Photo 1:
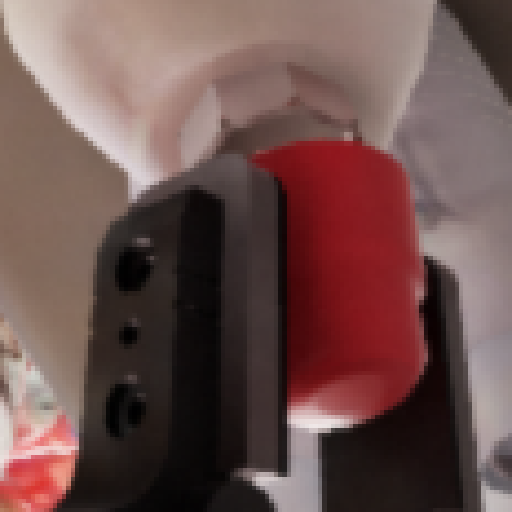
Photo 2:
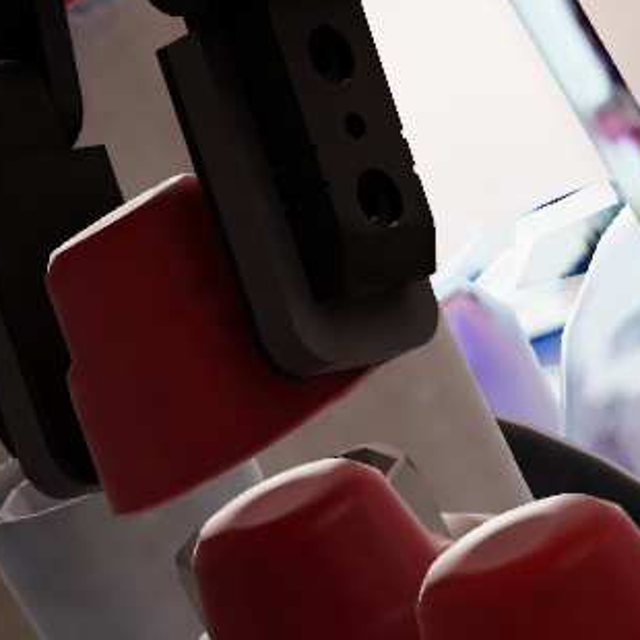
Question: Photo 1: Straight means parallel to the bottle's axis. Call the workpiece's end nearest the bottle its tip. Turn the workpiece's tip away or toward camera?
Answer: away
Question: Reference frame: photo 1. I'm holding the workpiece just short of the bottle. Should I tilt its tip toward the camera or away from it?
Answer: Away from the camera.
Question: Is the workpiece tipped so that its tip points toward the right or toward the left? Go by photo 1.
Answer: Its tip points toward the left.
